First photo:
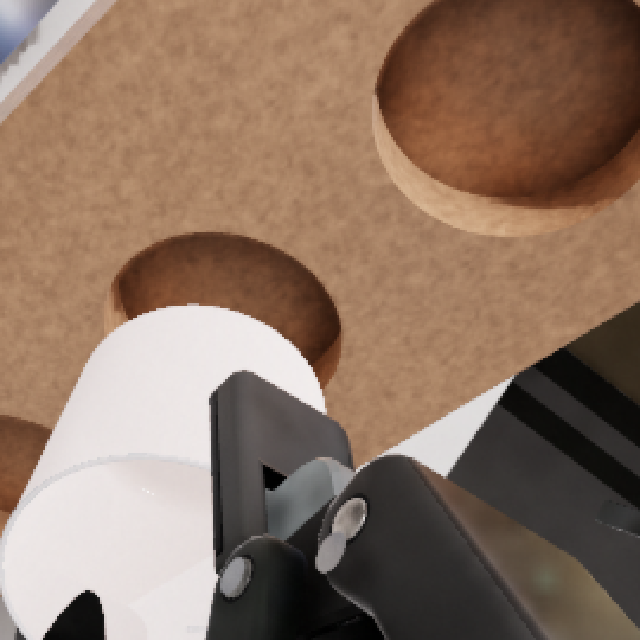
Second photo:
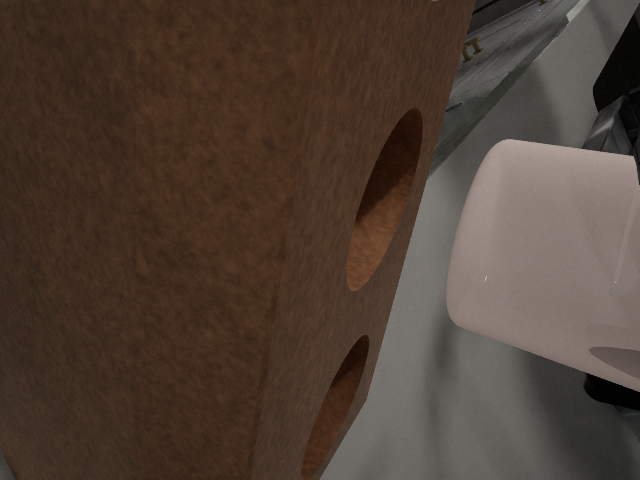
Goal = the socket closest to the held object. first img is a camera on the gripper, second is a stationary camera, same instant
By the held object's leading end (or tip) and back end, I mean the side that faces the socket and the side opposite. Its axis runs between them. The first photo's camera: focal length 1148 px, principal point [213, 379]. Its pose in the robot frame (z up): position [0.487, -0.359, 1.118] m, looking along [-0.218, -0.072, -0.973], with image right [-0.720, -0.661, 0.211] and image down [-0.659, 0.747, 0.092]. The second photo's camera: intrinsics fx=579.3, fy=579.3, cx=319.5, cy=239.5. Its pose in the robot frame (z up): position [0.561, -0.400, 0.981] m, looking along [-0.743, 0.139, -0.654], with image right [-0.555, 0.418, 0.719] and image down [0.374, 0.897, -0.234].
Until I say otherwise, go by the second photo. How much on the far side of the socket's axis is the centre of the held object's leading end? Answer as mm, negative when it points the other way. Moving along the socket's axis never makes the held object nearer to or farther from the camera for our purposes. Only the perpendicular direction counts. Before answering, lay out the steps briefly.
The second photo: leading end at [474, 231], socket at [387, 202]
The first photo: leading end at [202, 407], socket at [221, 334]
Let g be the gap along the axis, d the offset away from the second photo's camera, and s the offset downward in the second photo
s ≈ -0.1 mm
In the second photo it looks 21.4 mm out along the axis: 0.98 g + 0.22 d = 21.4
In the first photo it looks -0.1 mm across the axis (right is positive): 0.54 d - 0.84 s = -0.1
Solving: g = 21.9 mm, d = -0.3 mm
So: -0.3

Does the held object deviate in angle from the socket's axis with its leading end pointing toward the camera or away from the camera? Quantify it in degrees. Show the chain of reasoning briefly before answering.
Leading end at [474, 231]
30 mm back along its center line: [614, 266]
If it were straight, that would be at [609, 277]
The difference has a component of 2.6 px toward the camera
At about 0.76 px/mm, that's 2.6 / 0.76 = 3.4 mm
Its back end leans asin(3.4 / 30) = 7° that way, so its leading end points away from the camera
So: away, 7°
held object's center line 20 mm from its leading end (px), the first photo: [187, 474]
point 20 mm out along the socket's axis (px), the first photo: [204, 402]
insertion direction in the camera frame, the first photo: [0.16, -0.64, 0.76]
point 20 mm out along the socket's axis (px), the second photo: [466, 229]
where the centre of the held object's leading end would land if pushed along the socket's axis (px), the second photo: [387, 201]
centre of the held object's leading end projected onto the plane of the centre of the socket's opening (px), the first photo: [221, 333]

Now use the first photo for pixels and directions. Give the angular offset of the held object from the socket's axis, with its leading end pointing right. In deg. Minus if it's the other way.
-1
